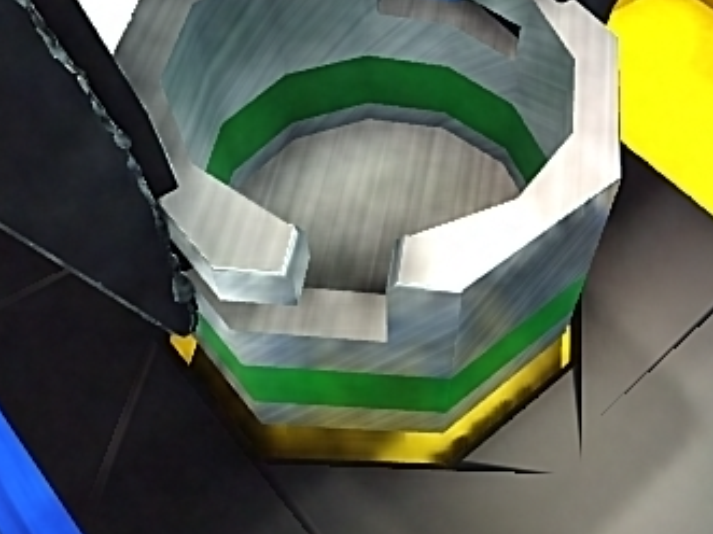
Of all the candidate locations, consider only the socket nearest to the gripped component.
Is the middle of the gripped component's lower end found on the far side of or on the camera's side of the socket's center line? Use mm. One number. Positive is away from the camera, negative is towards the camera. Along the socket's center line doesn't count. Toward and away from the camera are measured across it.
0.0
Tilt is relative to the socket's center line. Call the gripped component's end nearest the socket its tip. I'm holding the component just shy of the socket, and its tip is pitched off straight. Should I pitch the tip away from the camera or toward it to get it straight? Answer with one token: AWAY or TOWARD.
TOWARD
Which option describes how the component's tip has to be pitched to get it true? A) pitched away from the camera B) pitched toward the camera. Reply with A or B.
B
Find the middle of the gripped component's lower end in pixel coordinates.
(386, 251)
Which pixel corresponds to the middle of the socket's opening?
(389, 276)
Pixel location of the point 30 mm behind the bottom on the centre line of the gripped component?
(384, 69)
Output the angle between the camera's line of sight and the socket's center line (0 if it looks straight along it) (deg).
35°
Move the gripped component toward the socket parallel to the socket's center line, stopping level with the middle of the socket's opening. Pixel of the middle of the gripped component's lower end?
(387, 276)
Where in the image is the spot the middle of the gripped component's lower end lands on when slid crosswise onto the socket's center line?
(388, 250)
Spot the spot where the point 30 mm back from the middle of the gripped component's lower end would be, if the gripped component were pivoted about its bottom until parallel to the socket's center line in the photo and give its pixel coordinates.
(374, 46)
